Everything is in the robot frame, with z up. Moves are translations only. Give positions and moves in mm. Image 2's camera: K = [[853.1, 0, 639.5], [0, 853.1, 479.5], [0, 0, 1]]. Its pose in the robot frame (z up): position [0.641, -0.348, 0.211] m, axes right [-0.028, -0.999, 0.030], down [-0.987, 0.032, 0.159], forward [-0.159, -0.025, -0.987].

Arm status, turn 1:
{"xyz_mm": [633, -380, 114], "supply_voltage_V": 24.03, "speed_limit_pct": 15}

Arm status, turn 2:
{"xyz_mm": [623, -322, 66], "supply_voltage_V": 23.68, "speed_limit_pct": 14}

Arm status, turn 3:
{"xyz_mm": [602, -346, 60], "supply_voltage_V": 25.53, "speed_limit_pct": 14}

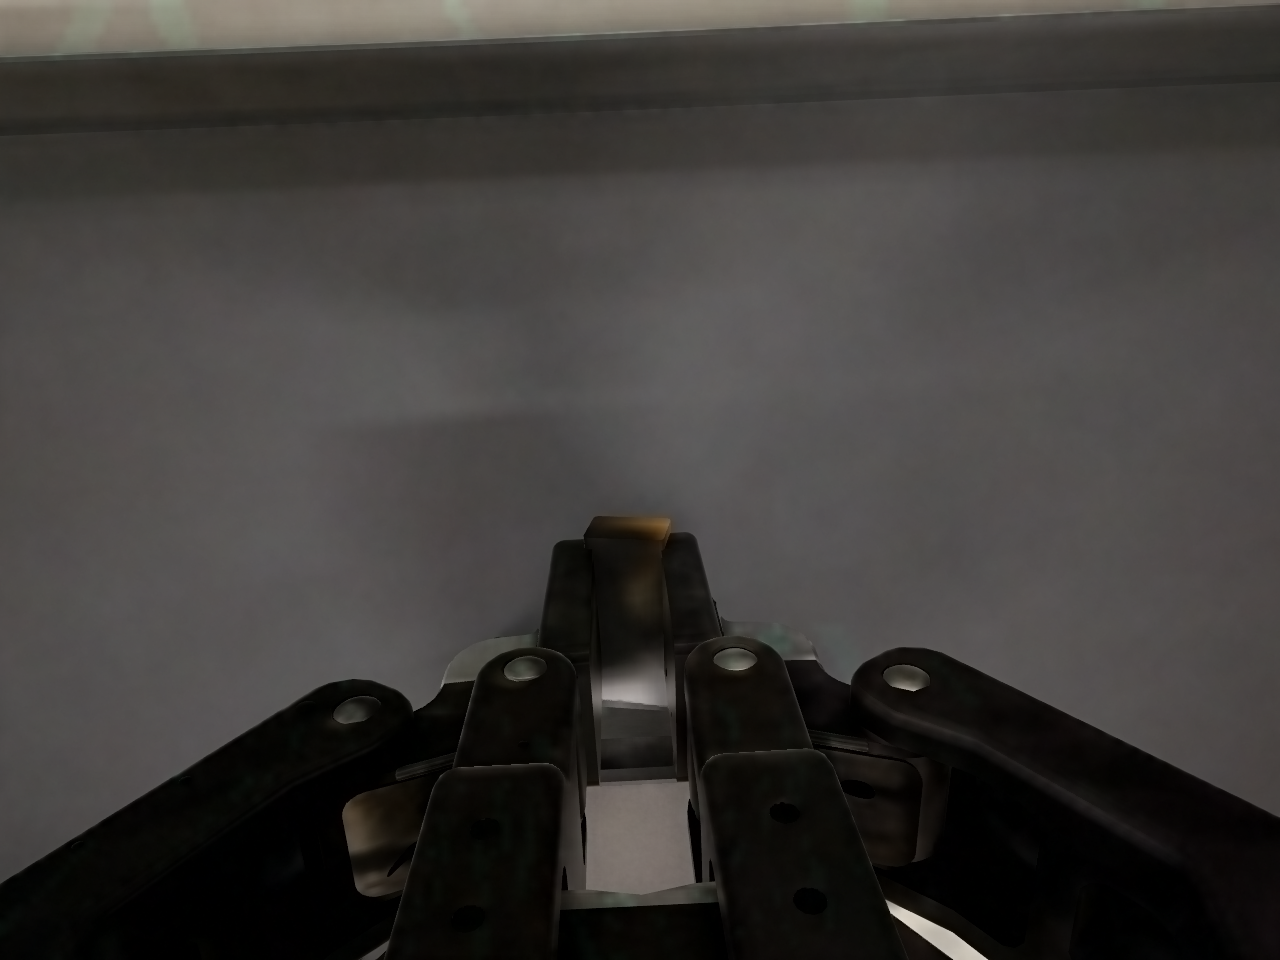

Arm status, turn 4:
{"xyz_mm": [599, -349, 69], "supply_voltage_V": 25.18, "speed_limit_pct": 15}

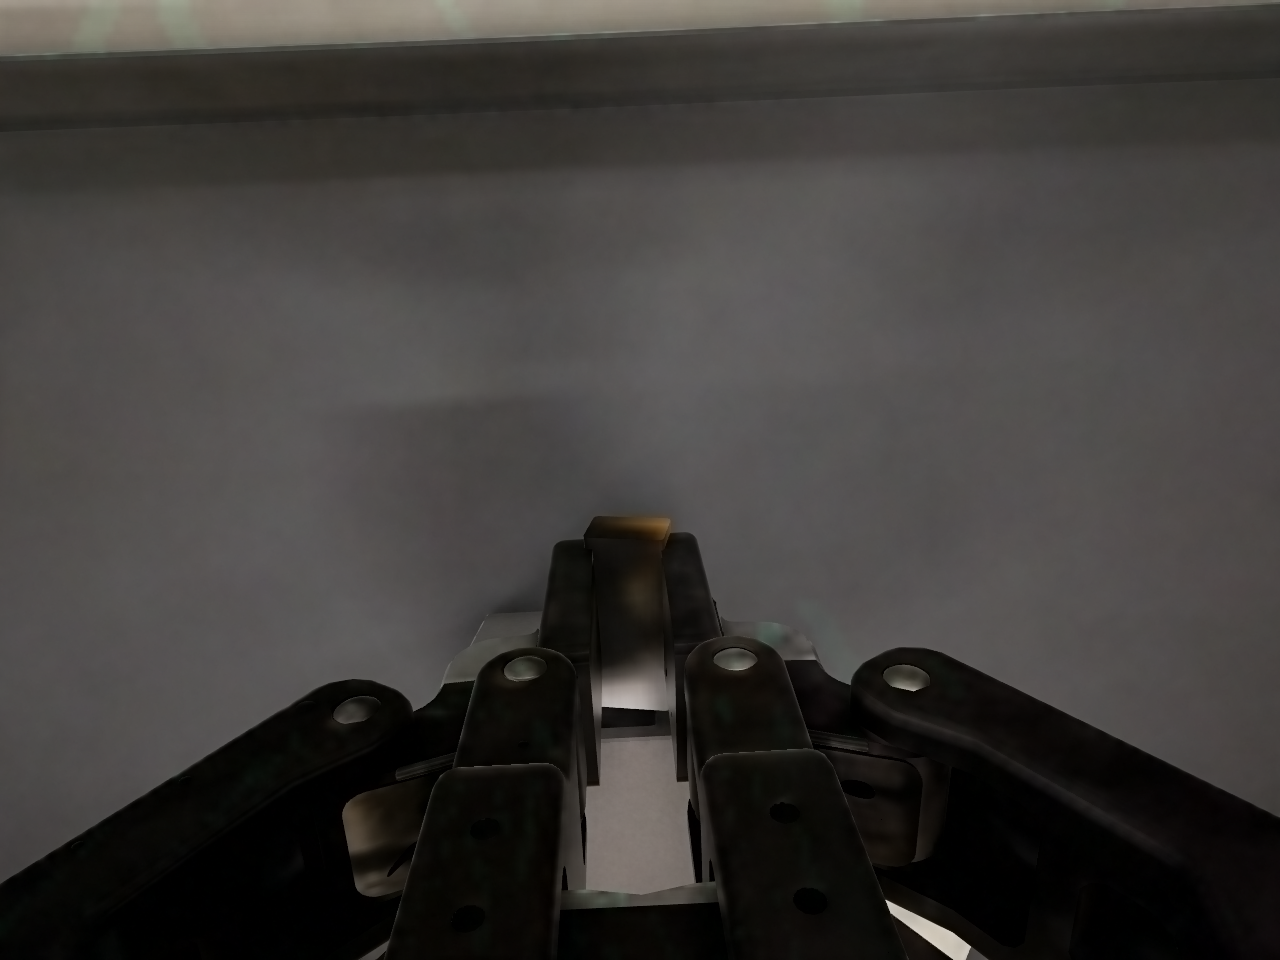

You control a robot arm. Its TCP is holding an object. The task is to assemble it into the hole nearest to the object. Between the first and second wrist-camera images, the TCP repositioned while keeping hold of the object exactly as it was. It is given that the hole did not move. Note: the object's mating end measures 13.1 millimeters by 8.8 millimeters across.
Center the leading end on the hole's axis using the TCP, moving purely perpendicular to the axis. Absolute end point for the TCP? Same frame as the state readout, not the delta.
[599, -345, 66]

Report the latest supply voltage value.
25.18 V
